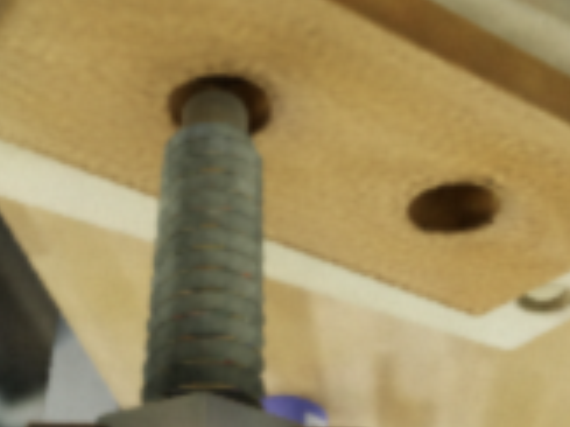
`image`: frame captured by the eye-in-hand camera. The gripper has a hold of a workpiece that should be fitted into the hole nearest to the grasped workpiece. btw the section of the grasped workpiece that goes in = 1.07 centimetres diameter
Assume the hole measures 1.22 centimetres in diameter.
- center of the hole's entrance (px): (220, 111)
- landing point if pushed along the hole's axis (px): (215, 101)
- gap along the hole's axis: 1.5 mm
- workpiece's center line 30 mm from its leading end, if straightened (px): (202, 353)
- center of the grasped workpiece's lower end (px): (214, 111)
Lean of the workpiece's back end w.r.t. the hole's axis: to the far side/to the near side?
near side
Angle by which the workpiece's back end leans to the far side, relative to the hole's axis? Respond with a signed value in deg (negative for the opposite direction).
-6.8
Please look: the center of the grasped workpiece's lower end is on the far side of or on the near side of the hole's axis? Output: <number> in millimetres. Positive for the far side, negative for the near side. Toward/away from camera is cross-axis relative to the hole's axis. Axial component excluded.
-1.8
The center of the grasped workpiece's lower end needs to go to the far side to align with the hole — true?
yes
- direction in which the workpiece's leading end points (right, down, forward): [0.04, -0.75, 0.66]
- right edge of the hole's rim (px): (272, 114)
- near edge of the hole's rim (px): (222, 76)
